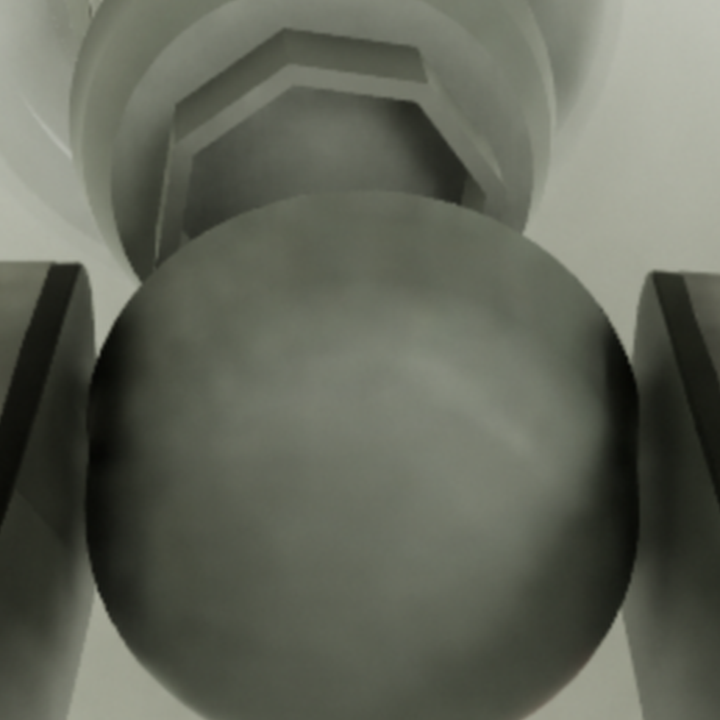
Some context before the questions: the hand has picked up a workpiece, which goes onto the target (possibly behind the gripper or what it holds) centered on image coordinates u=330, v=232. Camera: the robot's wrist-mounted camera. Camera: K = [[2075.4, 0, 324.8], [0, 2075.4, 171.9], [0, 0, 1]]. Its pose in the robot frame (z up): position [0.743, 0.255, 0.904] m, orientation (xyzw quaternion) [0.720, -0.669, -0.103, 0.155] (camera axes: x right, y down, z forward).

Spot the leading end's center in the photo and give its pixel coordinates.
[362, 444]
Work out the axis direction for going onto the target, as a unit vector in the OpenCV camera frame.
[-0.06, -0.36, 0.93]
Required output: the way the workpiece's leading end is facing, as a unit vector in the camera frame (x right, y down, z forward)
[0.03, -0.40, 0.92]
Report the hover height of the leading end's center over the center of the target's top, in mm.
31 mm
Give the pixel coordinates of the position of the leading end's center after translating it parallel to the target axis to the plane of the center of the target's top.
[329, 233]
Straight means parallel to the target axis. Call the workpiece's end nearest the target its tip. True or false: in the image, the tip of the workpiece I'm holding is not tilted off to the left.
True
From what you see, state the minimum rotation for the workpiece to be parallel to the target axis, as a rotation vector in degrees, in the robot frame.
[5, 3, 0]
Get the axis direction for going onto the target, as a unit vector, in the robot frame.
[0.00, 0.00, -1.00]
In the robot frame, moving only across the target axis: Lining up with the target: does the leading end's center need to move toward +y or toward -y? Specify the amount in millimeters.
0 mm
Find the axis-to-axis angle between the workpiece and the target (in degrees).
5 degrees
